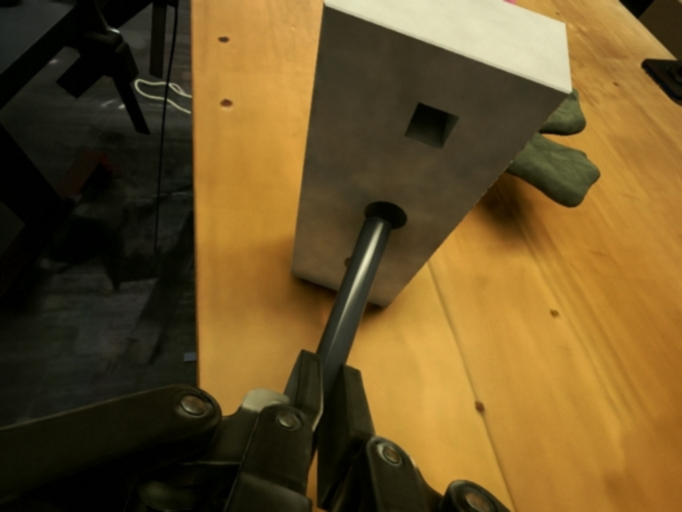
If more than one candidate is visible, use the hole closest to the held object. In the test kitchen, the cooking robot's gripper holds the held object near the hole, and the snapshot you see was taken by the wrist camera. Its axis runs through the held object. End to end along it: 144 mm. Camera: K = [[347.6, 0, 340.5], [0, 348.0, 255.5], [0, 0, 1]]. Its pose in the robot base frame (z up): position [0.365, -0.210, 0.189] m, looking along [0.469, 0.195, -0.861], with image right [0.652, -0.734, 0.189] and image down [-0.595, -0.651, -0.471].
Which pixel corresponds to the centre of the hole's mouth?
(385, 216)
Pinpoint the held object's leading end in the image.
(379, 221)
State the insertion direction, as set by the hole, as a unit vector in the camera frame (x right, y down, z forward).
[0.28, -0.82, 0.51]
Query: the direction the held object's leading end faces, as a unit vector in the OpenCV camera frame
[0.33, -0.90, 0.28]
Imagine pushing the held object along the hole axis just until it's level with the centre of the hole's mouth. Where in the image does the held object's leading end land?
(380, 215)
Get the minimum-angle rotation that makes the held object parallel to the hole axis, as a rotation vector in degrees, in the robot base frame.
[-6, 13, 1]
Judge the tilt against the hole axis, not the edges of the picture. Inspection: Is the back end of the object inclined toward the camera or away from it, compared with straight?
The back end is inclined 14° away from the camera.
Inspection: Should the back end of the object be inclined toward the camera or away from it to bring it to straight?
The back end should be inclined 14° toward the camera.
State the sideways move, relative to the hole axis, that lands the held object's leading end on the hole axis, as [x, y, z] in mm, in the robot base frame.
[0.7, -1.4, 0.8]
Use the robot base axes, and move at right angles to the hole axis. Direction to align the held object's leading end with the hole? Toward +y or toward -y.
-y
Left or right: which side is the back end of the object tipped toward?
Left
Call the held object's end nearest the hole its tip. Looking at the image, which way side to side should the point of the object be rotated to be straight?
Left
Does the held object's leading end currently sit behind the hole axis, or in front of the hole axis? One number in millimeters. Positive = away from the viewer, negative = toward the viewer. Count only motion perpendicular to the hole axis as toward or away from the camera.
0.6
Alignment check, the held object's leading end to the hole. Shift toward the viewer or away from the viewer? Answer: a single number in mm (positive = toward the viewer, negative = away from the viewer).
0.6
